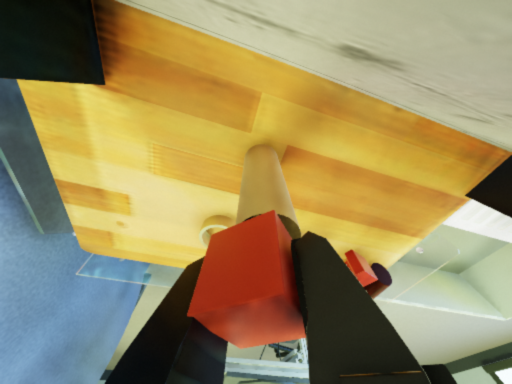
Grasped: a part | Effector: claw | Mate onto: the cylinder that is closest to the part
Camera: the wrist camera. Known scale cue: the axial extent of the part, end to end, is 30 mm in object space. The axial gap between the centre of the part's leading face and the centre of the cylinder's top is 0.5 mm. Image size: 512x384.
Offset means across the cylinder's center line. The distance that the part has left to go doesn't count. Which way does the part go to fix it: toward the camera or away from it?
Toward the camera, 2.3 mm.
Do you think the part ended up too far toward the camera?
No
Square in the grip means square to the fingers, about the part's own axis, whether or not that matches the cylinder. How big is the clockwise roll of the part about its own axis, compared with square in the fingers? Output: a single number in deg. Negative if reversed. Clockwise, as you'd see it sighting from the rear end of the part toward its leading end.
-10
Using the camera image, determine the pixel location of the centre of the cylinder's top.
(267, 238)
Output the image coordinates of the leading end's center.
(258, 243)
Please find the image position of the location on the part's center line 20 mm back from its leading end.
(257, 290)
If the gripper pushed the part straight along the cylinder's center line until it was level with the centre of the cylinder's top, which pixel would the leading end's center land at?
(258, 242)
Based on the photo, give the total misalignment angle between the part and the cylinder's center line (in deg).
1
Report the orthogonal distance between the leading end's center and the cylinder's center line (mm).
4.8
